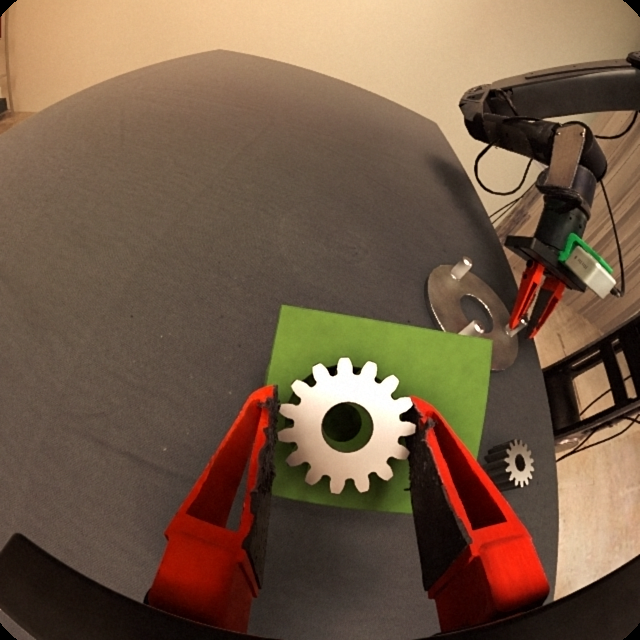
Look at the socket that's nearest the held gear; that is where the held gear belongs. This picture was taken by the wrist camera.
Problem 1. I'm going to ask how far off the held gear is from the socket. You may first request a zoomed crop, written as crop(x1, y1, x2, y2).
crop(250, 360, 460, 570)
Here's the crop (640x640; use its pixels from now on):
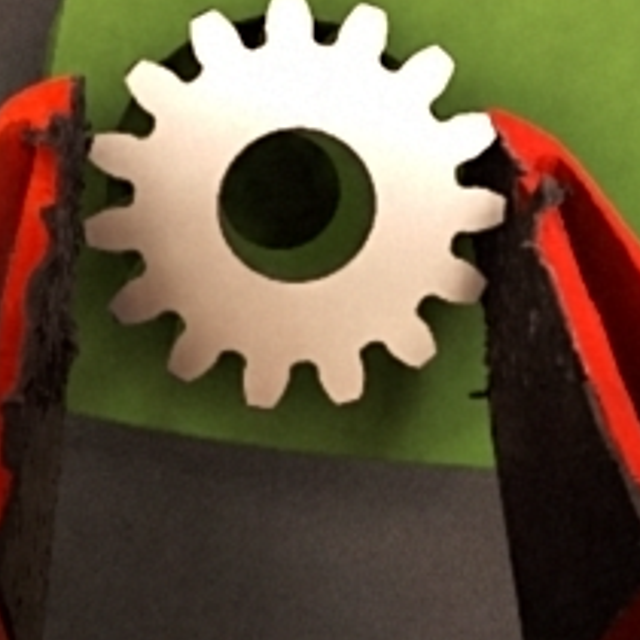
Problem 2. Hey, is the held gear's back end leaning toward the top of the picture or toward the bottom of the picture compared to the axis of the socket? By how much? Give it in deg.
4° up
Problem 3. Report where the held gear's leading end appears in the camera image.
(280, 190)
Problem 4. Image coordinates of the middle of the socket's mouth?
(278, 185)
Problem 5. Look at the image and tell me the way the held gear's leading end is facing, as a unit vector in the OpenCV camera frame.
[0.01, 0.28, 0.96]
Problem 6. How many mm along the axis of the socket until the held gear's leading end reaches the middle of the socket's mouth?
Unclear when looking along the axis: probably 0 to 12 mm. A side view would help.
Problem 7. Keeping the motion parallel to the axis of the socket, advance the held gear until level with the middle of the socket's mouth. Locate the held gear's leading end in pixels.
(279, 188)
